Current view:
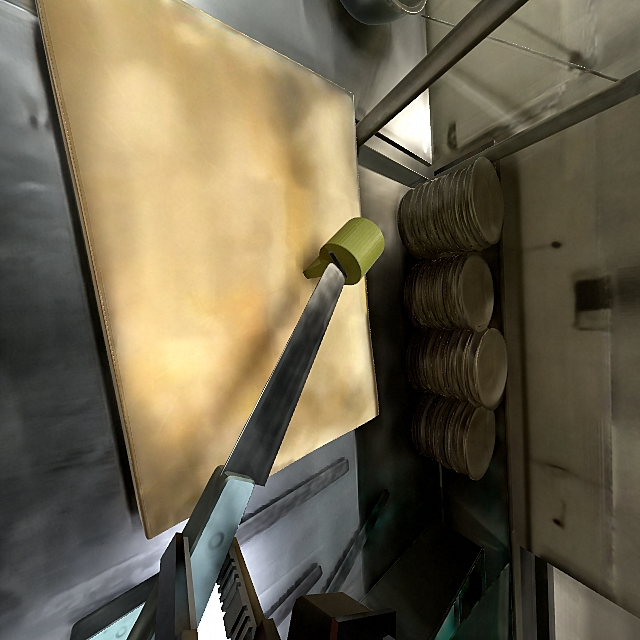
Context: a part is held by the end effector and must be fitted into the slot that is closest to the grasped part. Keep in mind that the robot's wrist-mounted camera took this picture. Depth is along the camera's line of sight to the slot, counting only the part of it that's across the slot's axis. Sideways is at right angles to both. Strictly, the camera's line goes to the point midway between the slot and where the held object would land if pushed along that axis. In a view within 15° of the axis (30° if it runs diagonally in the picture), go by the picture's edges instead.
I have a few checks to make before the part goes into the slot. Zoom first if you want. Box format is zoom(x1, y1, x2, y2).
zoom(260, 220, 400, 360)
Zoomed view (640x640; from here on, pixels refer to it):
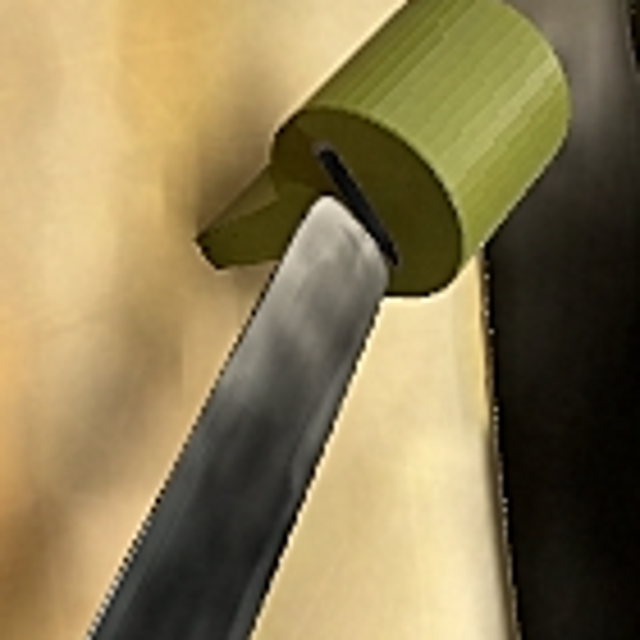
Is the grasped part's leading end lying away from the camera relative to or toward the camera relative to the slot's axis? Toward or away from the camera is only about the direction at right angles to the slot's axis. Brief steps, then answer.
Leading end at x=358, y=225, slot at x=362, y=210
Gap along the axis ≈ 9.9 mm
Pushed straight in, it lands at x=385, y=195
Its miss has a component of 26.1 px toward the camera
Scale that way ≈ 3.15 px/mm
Offset = 26.1 / 3.15 = 8.3 mm
Final answer: toward
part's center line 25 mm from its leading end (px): x=314, y=323
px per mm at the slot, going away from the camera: 3.0
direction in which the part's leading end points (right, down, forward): [0.36, -0.83, 0.43]
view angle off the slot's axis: 52°
